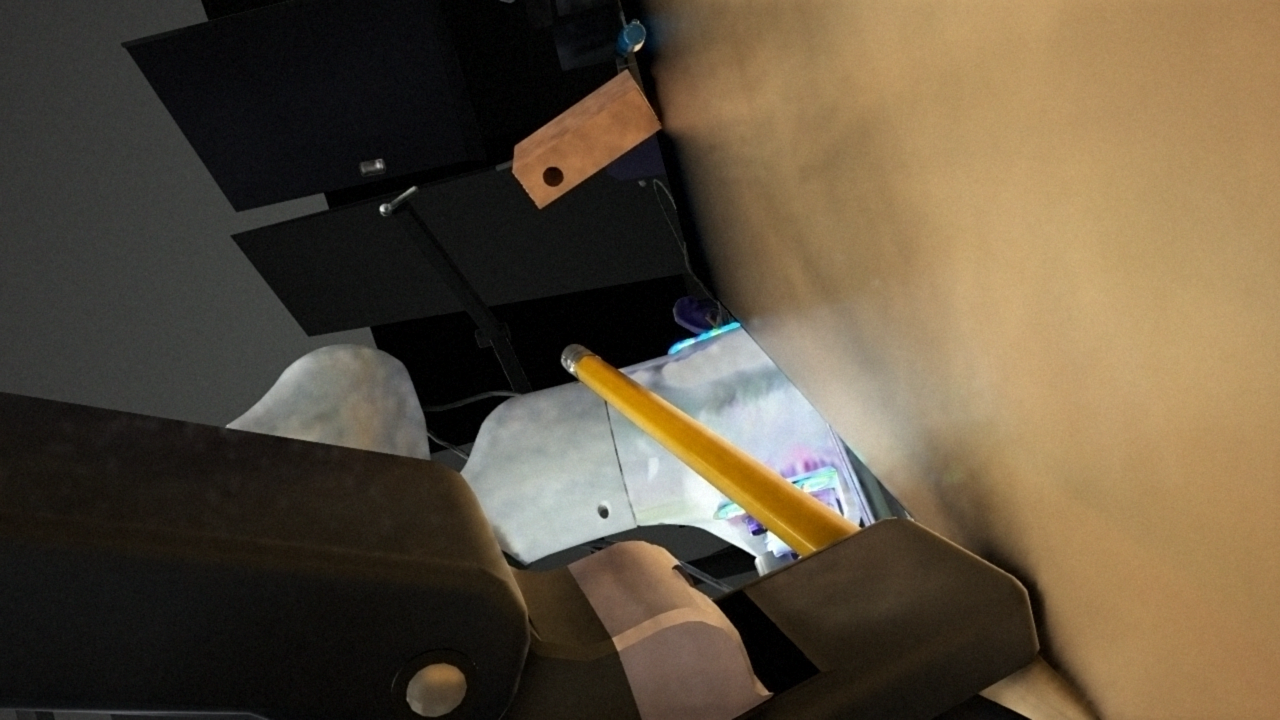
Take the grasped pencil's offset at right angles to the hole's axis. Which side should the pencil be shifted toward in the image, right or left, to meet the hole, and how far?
Left, 2.9 mm
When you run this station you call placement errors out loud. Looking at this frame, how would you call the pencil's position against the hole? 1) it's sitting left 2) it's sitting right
2
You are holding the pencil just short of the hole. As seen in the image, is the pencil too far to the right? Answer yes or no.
Yes
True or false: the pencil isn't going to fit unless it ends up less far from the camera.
False
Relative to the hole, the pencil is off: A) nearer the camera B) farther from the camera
A
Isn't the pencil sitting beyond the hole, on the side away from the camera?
No
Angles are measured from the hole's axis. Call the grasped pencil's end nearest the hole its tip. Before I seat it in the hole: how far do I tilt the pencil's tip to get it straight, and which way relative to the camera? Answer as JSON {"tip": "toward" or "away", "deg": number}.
{"tip": "toward", "deg": 16}
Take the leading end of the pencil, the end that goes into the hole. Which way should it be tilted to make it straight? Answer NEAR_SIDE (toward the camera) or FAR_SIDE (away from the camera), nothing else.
NEAR_SIDE
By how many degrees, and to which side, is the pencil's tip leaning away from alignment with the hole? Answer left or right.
14 degrees, left
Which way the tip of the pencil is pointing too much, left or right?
It points too much to the left.
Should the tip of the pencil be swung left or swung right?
It should be swung right.
